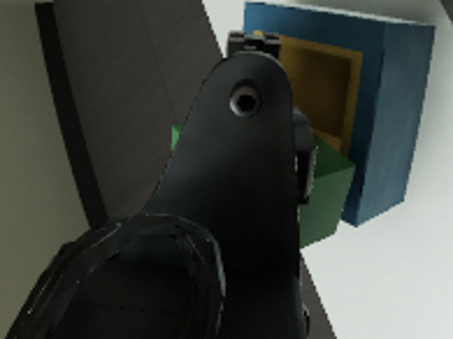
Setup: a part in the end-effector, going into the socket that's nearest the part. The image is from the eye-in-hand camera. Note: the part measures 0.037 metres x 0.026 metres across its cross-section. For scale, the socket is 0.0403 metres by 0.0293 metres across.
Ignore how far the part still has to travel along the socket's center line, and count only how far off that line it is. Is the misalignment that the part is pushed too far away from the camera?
No
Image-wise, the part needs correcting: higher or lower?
Higher
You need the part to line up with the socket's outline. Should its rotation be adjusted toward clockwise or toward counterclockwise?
It should be adjusted toward counterclockwise.
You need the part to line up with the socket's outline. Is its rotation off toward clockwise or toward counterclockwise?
It's off toward clockwise.
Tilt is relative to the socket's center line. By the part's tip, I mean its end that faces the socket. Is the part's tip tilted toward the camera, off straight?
Yes.
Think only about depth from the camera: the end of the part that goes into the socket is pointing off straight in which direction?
Toward the camera
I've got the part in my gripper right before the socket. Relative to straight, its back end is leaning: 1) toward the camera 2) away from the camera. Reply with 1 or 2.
2
